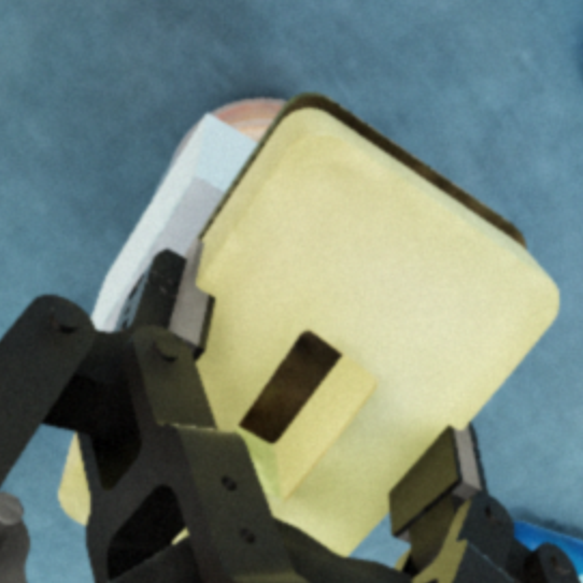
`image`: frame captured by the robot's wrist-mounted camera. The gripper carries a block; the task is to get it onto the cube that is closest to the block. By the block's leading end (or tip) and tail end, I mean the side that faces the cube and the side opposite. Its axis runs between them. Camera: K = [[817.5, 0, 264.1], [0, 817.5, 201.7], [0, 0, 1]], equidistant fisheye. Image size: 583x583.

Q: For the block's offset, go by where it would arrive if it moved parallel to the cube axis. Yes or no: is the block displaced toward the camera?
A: Yes
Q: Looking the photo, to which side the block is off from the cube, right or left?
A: Right
